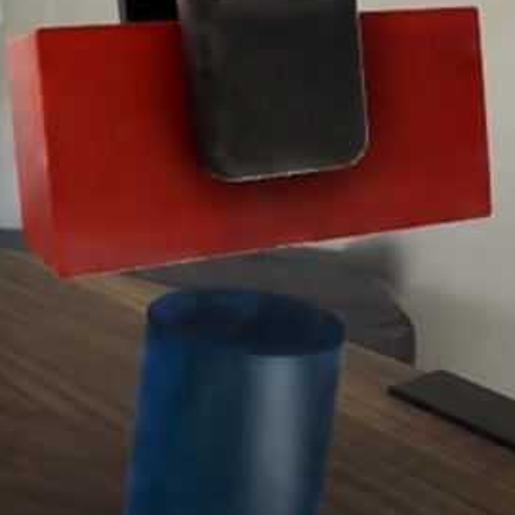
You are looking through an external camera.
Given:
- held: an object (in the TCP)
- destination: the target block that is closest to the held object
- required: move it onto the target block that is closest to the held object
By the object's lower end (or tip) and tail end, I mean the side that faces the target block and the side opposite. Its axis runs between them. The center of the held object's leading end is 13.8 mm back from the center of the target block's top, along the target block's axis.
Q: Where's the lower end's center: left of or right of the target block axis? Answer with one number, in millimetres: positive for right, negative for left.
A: -0.4
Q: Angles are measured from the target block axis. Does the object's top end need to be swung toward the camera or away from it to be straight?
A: The top end needs to be swung toward the camera.
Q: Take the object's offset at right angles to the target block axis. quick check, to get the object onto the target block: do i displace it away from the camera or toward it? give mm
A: away from the camera, 3.8 mm
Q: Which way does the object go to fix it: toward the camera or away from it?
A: Away from the camera, 3.8 mm.
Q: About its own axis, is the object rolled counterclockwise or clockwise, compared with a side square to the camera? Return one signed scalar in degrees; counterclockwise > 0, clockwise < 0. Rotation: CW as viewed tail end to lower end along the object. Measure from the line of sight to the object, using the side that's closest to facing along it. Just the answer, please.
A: 19.8
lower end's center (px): (255, 232)
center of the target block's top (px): (247, 317)
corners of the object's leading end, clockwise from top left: (23, 246), (393, 197), (494, 217), (59, 281)
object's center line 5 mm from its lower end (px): (252, 197)
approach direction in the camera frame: [-0.12, 0.98, 0.16]
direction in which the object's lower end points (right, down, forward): [0.07, 0.99, 0.08]
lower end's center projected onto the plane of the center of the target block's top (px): (243, 325)
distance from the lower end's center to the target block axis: 3.9 mm
